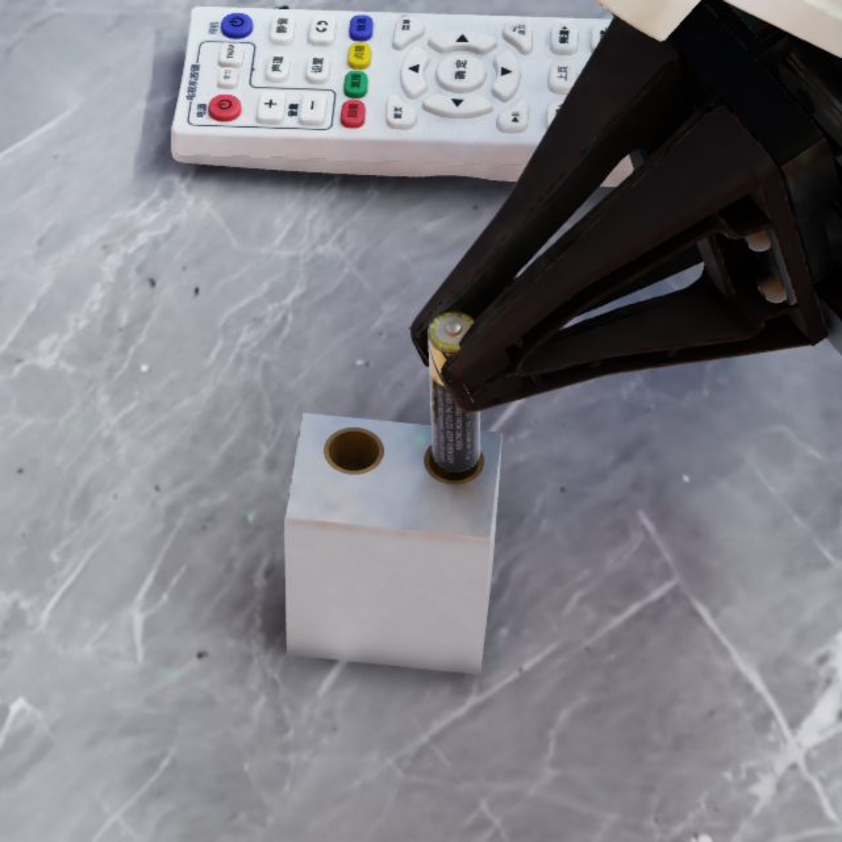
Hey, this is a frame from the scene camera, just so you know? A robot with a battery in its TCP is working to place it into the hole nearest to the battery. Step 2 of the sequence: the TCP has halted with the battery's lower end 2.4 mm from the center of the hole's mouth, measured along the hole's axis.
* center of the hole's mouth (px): (454, 460)
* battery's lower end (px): (456, 454)
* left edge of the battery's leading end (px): (432, 453)
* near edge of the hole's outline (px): (452, 480)
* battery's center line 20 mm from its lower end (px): (455, 398)
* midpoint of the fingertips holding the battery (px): (444, 367)
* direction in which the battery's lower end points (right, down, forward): [0.03, 0.59, 0.81]
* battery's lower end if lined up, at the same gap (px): (454, 453)
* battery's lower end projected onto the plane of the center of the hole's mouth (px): (456, 461)
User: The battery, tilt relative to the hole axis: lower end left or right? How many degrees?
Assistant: 3° right
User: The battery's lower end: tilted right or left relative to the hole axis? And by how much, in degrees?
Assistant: 3° right
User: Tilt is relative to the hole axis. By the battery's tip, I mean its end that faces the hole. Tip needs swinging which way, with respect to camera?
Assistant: Toward the camera.
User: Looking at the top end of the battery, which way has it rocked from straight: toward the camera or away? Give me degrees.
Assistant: Toward the camera, 3°
